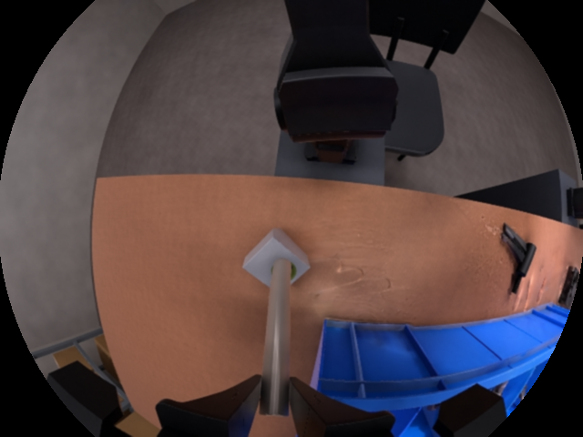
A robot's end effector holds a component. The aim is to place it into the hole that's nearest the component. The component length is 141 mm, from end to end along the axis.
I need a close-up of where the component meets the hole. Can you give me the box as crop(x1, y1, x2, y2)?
crop(200, 200, 330, 330)
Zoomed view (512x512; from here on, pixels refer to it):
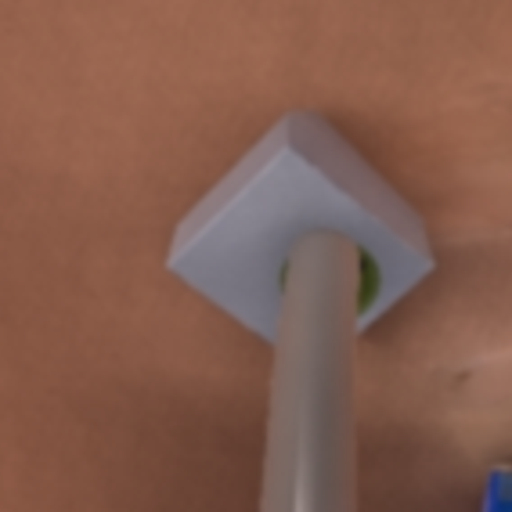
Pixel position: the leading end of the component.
(324, 251)
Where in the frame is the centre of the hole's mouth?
(330, 282)
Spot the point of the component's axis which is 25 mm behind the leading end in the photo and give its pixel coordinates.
(320, 326)
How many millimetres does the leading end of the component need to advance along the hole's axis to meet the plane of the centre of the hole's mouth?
8 mm
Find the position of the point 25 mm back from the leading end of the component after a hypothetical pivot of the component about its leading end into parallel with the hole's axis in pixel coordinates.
(328, 306)
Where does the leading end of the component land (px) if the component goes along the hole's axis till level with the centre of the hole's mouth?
(323, 236)
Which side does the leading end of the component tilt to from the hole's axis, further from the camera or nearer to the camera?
nearer
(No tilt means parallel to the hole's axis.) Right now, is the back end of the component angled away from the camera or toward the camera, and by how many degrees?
Away from the camera, 14 degrees
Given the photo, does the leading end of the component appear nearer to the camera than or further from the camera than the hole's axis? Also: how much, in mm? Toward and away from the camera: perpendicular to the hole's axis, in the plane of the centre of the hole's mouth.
14 mm nearer
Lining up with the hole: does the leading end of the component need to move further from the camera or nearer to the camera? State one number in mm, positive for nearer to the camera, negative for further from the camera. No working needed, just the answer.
-14
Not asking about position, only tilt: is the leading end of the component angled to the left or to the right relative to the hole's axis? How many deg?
6° right
